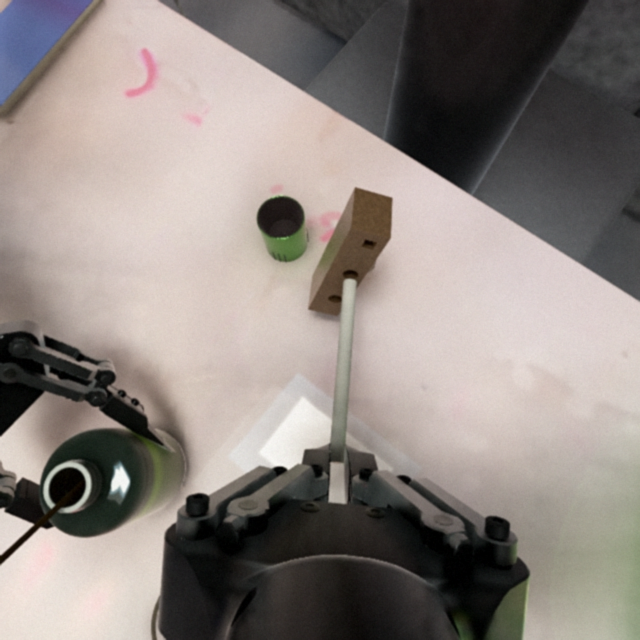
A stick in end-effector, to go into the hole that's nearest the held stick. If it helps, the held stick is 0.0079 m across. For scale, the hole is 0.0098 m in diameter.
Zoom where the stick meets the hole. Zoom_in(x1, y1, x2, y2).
zoom_in(300, 240, 400, 340)
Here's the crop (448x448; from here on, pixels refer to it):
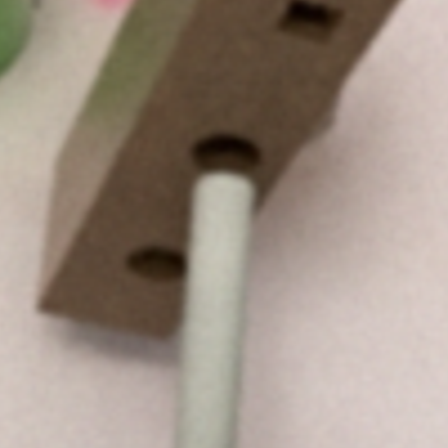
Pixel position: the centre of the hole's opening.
(226, 155)
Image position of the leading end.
(224, 186)
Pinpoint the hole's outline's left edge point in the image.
(190, 152)
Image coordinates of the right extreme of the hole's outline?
(262, 158)
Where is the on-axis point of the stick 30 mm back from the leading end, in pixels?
(208, 393)
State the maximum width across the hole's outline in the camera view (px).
72 px
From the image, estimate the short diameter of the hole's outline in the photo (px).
40 px
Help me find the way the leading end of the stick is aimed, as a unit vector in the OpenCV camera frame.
[0.09, -0.92, 0.39]
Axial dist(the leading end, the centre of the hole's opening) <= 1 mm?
No
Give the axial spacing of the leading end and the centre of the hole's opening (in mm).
6.9 mm
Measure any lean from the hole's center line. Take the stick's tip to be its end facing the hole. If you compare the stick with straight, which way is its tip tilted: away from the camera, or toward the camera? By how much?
Toward the camera, 5 degrees
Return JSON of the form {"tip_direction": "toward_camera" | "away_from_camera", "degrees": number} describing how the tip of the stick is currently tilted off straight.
{"tip_direction": "toward_camera", "degrees": 5}
